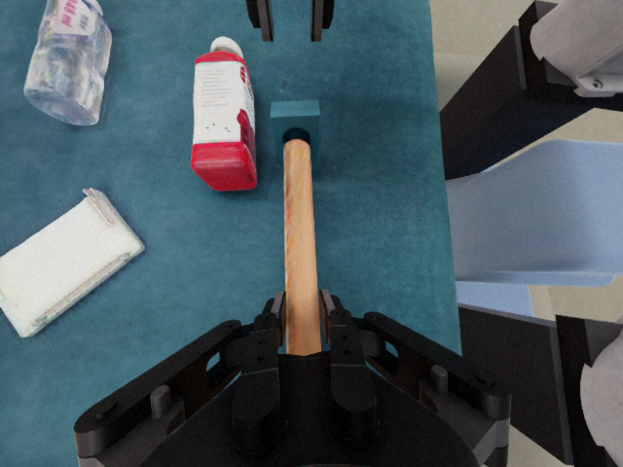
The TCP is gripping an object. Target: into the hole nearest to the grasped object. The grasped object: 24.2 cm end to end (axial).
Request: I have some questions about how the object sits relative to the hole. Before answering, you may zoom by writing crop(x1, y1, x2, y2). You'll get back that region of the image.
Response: crop(220, 100, 370, 250)
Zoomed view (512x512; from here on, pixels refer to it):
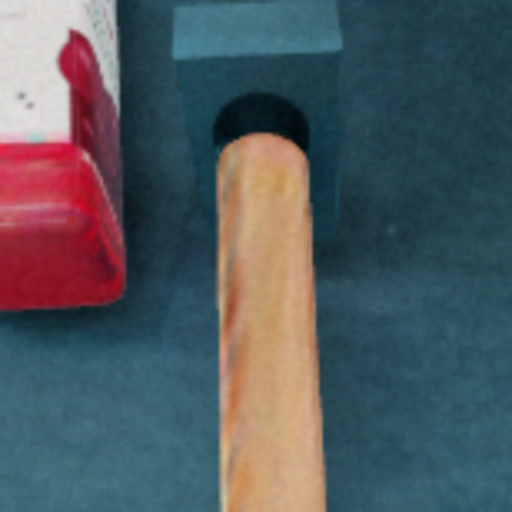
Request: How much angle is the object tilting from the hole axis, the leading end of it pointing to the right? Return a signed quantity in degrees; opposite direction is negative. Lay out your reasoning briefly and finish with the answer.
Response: Leading end at x=262, y=163
50 mm back along its center line: x=268, y=318
If it were straight, that would be at x=267, y=297
The difference has a component of 0.1 px to the right
At about 3.78 px/mm, that's 0.1 / 3.78 = 0.0 mm
Its back end leans asin(0.0 / 50) = 0° that way
So: 0
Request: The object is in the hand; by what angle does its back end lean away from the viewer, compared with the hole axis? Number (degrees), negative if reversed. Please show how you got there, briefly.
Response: If it were straight, the object would be seen about 39° from end-on
It's seen about 50° from end-on
Its back end leans 50 - 39 = 11° away from the viewer, so its leading end points toward the viewer
So: +11
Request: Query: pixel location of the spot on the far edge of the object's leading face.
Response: x=263, y=193
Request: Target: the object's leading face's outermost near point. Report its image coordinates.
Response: x=261, y=130
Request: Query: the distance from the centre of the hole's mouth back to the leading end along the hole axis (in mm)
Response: 13.4
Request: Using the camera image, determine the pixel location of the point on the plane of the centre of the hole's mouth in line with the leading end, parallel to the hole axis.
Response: x=261, y=133
